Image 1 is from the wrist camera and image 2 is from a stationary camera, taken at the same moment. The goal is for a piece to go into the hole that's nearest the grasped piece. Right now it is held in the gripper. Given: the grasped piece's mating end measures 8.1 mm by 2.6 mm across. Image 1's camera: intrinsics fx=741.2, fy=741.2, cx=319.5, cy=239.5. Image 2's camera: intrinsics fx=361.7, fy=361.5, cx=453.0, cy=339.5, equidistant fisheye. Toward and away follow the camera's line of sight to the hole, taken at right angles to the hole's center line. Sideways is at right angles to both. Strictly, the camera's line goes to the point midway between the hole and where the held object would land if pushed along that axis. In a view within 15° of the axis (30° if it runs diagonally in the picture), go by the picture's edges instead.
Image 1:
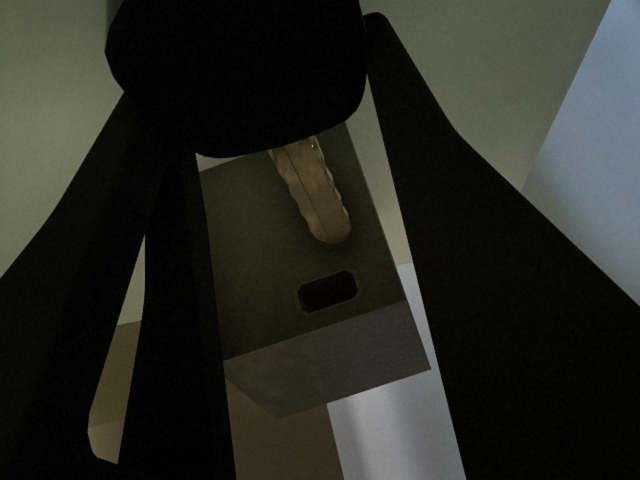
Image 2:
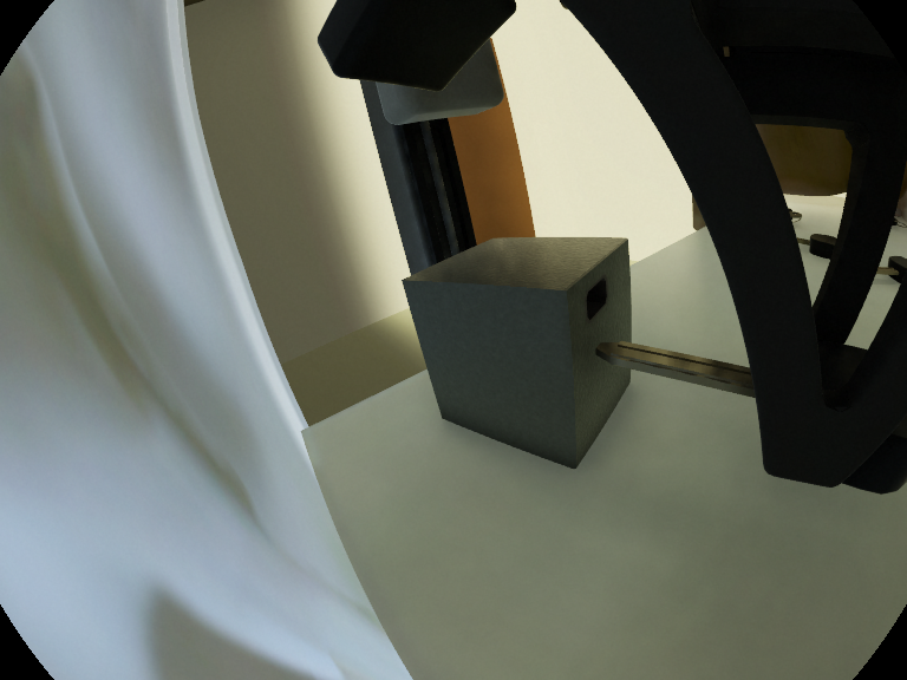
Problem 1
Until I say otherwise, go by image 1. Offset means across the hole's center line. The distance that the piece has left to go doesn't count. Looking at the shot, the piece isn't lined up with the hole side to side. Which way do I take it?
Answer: Left
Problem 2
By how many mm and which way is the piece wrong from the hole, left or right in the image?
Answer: 7 mm right
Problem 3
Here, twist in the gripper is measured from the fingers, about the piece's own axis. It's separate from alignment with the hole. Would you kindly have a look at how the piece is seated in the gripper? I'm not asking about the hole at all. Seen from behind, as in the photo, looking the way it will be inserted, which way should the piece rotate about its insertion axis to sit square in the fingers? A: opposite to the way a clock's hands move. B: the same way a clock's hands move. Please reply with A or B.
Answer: B
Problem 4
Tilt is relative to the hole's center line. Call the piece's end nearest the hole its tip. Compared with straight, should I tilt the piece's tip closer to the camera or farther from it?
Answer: Farther from the camera.
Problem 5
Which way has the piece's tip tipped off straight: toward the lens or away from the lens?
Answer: Toward the lens, by 2°.
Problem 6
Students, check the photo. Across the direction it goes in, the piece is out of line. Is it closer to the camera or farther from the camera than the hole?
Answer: Farther
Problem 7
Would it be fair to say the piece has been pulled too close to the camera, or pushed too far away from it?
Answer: pushed
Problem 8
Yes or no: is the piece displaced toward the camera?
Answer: No
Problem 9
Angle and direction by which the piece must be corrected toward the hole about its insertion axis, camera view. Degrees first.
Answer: 4° counterclockwise
